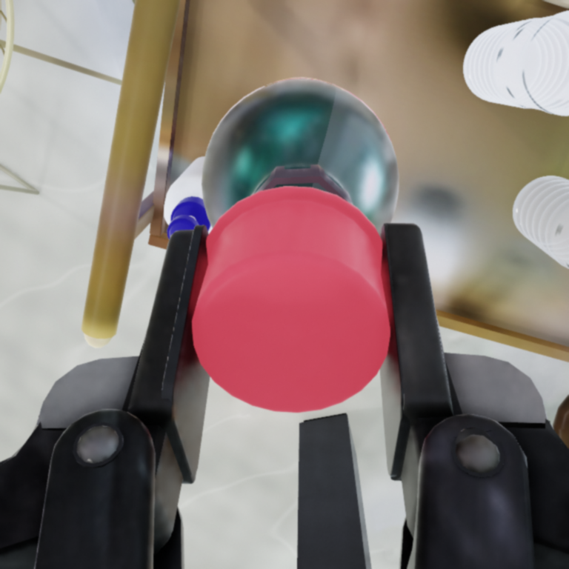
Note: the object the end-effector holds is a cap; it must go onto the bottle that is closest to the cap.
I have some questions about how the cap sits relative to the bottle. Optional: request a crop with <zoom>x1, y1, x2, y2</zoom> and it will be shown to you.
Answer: <zoom>170, 50, 520, 400</zoom>
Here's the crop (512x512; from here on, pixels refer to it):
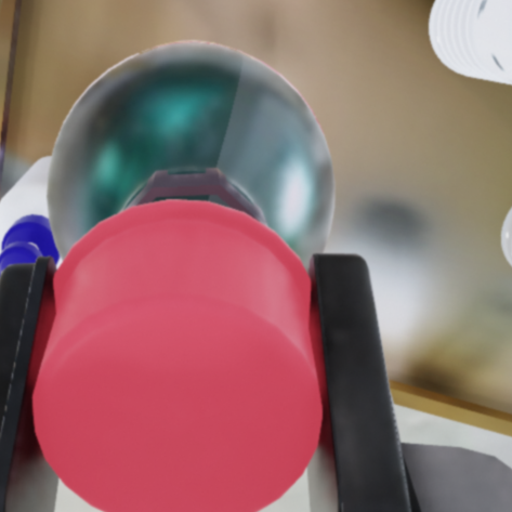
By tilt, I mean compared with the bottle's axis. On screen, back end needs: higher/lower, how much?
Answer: Higher, 12°
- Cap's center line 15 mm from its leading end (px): (177, 395)
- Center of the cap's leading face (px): (182, 323)
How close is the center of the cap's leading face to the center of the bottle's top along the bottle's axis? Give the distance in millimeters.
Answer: Unclear from nearly end-on: roughly 19 to 33 mm. A side view would help.
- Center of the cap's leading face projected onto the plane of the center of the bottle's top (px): (185, 266)
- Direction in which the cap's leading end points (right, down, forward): [0.04, -0.53, 0.84]
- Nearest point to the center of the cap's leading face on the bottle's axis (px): (187, 324)
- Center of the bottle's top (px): (190, 267)
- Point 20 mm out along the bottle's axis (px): (188, 306)
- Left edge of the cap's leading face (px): (47, 321)
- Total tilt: 13°
